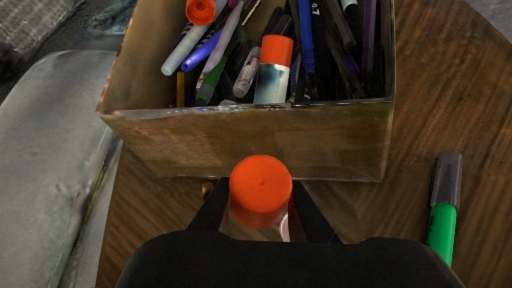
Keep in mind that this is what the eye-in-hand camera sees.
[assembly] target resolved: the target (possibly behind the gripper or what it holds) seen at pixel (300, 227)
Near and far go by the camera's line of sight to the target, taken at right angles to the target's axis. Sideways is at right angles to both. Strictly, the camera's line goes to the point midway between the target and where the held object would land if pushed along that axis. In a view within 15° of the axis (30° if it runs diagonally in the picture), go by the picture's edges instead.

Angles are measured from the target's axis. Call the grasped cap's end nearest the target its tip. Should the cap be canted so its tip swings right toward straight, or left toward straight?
Right

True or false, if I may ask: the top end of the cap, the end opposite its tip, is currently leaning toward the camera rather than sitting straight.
True

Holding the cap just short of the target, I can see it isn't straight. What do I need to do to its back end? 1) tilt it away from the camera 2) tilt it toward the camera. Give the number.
1

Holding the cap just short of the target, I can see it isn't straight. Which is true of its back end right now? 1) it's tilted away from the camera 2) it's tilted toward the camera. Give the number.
2

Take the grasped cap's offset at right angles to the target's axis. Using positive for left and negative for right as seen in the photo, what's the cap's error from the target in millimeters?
+12.9 mm

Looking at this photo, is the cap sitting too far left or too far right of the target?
It's sitting too far left.

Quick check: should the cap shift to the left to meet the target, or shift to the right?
It should shift to the right.

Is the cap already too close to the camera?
No
